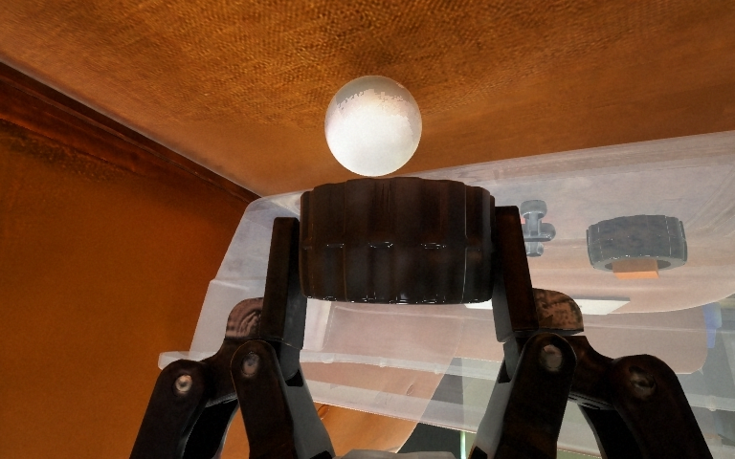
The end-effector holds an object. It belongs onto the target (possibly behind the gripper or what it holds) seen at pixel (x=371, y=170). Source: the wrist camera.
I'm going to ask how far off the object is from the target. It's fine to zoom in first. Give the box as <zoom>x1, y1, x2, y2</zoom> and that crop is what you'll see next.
<zoom>230, 80, 540, 390</zoom>
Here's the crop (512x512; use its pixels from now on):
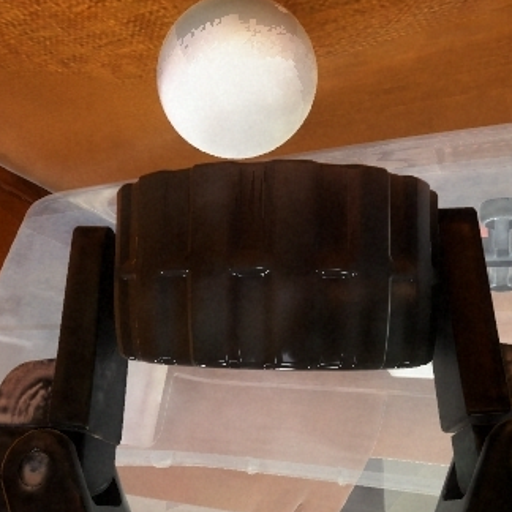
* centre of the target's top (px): (233,148)
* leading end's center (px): (273,198)
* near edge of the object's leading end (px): (283,155)
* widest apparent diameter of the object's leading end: 318 px
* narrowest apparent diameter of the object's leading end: 69 px
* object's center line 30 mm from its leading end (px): (272,352)
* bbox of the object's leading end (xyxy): [118, 155, 436, 223]
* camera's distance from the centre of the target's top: 13.3 cm
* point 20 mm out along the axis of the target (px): (230,234)
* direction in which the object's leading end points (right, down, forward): [0.02, -0.99, 0.13]
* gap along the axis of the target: 15.3 mm
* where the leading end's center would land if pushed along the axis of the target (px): (274,129)
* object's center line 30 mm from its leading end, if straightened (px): (271,350)
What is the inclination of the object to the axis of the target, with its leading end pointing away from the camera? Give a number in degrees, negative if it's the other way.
-10
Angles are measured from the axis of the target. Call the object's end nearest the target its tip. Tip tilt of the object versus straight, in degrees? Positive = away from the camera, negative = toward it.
-10°
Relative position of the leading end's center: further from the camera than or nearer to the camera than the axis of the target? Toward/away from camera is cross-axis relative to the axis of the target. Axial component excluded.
nearer
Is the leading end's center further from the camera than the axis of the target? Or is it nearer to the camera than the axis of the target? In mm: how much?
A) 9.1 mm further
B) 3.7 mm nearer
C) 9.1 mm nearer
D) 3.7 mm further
C
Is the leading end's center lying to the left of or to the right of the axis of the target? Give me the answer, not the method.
right
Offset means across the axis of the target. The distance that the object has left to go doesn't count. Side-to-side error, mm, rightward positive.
8.6 mm
